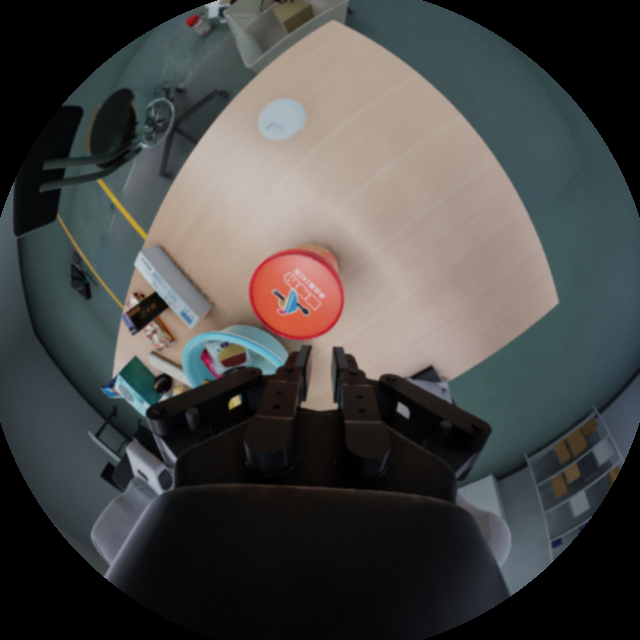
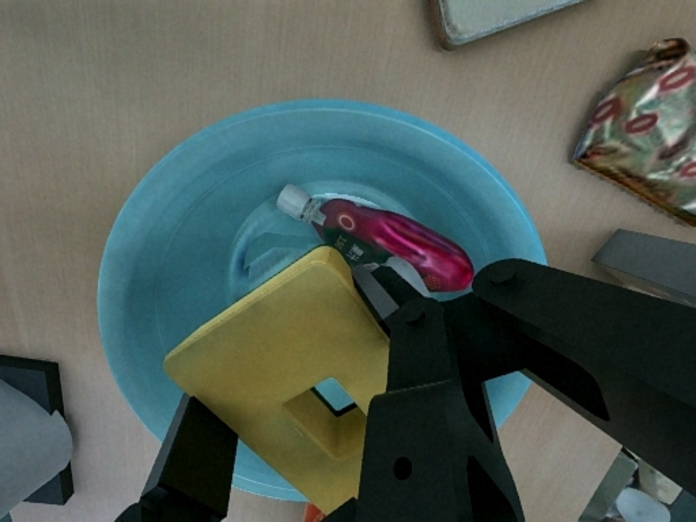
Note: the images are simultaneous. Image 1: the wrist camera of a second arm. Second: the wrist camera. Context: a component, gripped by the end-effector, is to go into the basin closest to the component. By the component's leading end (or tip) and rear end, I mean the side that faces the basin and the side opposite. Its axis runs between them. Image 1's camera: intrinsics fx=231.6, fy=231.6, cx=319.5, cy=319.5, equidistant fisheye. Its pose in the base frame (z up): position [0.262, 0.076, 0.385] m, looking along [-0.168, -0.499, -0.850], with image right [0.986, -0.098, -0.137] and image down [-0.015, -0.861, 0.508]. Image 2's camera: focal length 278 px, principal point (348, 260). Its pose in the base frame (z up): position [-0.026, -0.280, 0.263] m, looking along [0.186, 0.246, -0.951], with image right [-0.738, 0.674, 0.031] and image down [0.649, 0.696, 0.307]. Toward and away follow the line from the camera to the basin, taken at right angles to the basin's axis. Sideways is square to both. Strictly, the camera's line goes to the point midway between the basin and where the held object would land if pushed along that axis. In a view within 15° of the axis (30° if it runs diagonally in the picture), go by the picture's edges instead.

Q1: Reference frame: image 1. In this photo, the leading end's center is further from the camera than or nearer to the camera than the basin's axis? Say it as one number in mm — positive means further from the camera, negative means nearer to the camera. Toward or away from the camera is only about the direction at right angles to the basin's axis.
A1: 10
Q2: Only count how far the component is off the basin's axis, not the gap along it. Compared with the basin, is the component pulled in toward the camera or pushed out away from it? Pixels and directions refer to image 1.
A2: Pushed out
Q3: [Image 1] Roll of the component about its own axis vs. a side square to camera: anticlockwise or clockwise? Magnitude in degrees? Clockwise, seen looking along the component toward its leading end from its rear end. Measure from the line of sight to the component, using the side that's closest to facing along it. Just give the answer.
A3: 29° anticlockwise
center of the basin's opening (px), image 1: (237, 385)
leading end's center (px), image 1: (226, 401)
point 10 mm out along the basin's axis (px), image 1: (235, 388)
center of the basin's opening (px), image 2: (330, 342)
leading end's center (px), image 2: (334, 371)
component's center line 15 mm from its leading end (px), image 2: (333, 399)
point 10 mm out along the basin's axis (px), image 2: (329, 352)
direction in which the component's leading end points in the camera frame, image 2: [-0.03, -0.32, 0.95]
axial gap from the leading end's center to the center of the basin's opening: 38 mm
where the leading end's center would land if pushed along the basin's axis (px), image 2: (335, 325)
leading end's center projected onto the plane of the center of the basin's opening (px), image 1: (234, 386)
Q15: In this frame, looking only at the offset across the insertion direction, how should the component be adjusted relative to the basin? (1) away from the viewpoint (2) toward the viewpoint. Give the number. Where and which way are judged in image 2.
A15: 1
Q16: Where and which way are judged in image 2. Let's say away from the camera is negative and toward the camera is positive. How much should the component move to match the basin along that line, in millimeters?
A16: -11 mm
